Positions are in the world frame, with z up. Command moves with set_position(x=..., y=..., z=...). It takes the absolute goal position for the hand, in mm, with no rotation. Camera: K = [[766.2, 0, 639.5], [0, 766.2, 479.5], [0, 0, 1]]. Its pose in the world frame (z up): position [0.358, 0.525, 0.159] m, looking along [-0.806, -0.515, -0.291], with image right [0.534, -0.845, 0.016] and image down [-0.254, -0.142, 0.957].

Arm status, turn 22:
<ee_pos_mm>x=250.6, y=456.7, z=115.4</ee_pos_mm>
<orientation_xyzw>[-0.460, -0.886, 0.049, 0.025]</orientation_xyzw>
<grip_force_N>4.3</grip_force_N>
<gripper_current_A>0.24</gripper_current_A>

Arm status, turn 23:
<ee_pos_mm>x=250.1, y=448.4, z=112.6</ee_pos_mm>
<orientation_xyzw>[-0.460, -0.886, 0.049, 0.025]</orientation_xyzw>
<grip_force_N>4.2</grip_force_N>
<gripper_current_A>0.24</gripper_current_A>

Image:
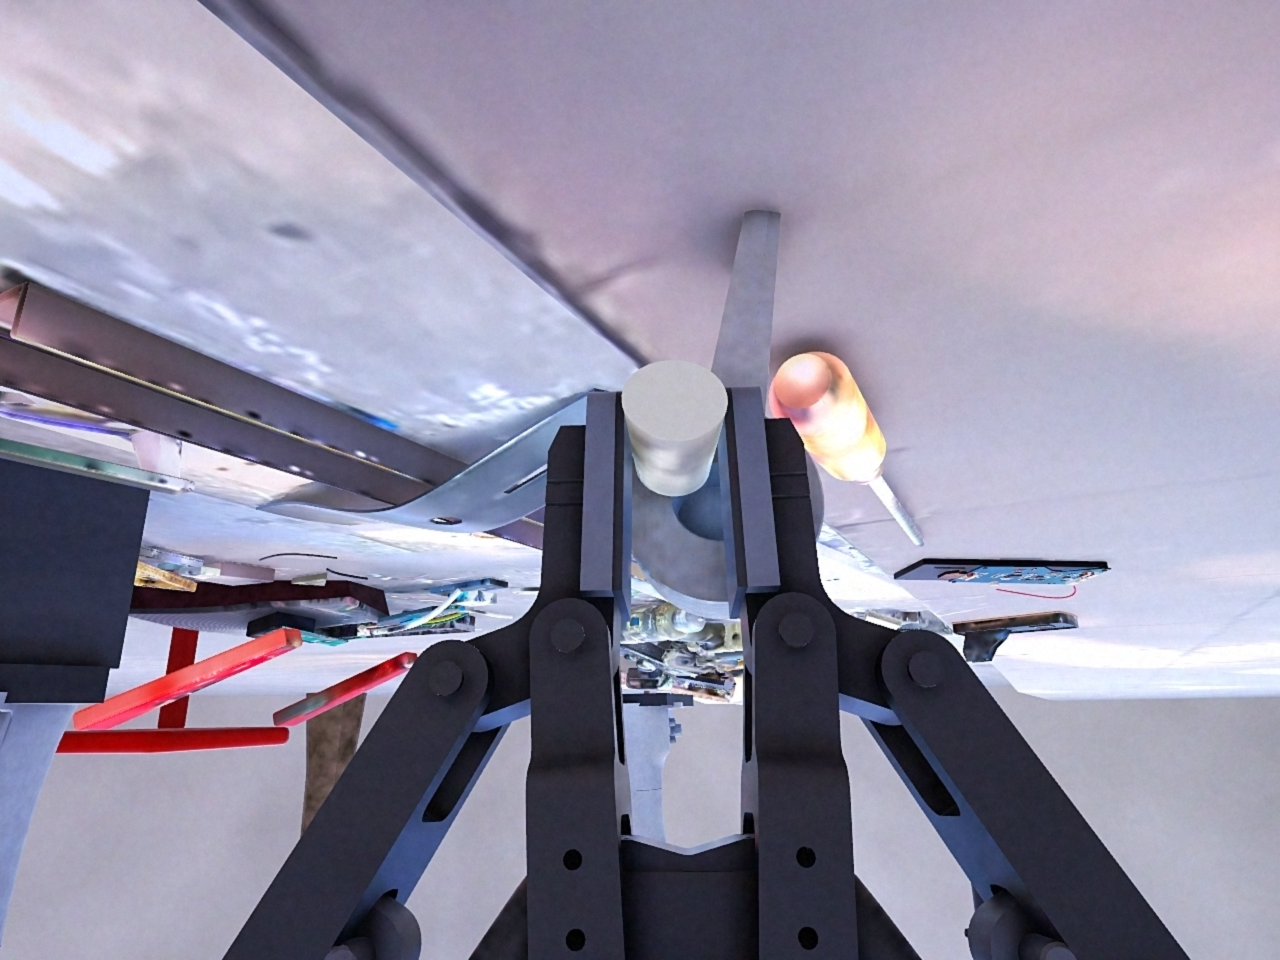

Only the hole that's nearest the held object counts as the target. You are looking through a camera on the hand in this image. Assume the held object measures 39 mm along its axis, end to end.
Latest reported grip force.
4.2 N
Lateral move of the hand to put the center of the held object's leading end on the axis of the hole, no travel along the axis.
set_position(x=256.3, y=440.6, z=119.8)
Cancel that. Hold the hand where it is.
set_position(x=250.1, y=448.4, z=112.6)
